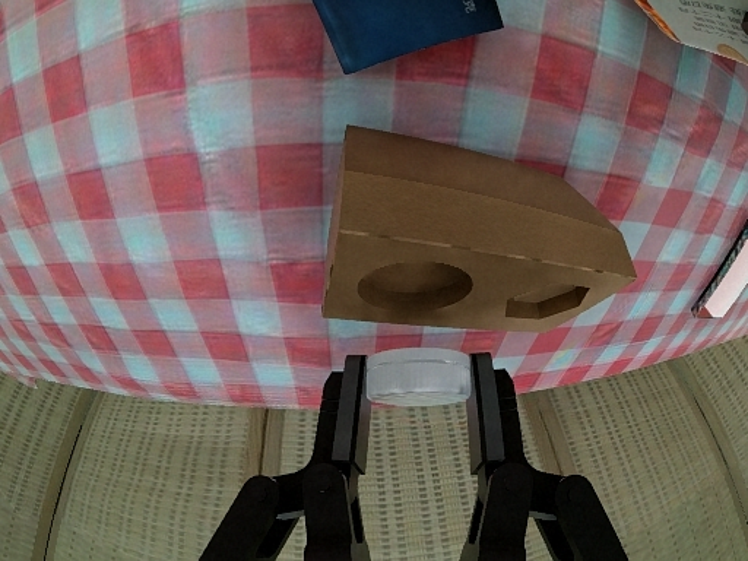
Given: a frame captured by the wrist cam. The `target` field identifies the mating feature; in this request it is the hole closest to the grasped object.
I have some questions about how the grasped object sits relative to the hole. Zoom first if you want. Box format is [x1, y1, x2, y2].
[300, 260, 520, 480]
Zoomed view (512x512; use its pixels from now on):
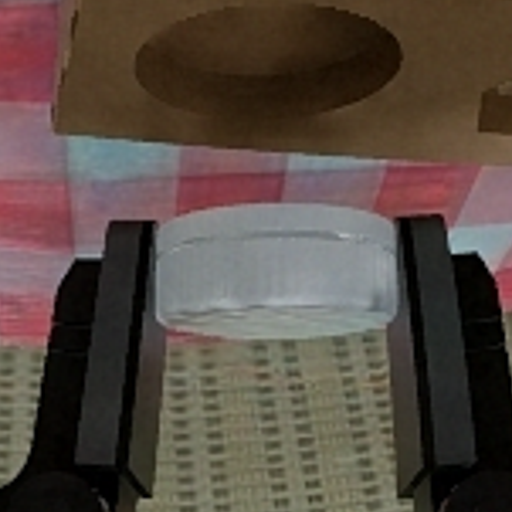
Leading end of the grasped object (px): [276, 236]
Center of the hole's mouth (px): [268, 70]
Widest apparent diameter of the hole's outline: 268 px
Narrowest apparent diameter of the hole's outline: 116 px
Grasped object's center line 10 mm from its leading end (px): [276, 302]
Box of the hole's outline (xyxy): [133, 3, 401, 119]
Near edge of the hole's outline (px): [264, 3]
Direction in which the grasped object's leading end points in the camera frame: [0.04, -0.88, 0.48]
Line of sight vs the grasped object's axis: 75 deg
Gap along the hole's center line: 20.9 mm
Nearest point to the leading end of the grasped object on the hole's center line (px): [273, 213]
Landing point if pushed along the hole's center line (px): [271, 107]
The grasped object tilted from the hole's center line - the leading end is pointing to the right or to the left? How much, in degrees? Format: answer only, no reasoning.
1 deg right
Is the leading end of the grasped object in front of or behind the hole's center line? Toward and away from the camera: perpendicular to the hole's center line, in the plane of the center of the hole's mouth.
Behind
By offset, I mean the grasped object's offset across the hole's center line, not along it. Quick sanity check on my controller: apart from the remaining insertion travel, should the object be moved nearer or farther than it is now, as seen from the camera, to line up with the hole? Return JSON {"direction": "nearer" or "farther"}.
{"direction": "nearer"}
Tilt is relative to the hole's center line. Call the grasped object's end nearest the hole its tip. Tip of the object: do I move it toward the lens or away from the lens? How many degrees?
Toward the lens, 2°
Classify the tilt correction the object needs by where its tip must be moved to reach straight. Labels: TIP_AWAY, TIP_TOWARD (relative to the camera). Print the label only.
TIP_TOWARD
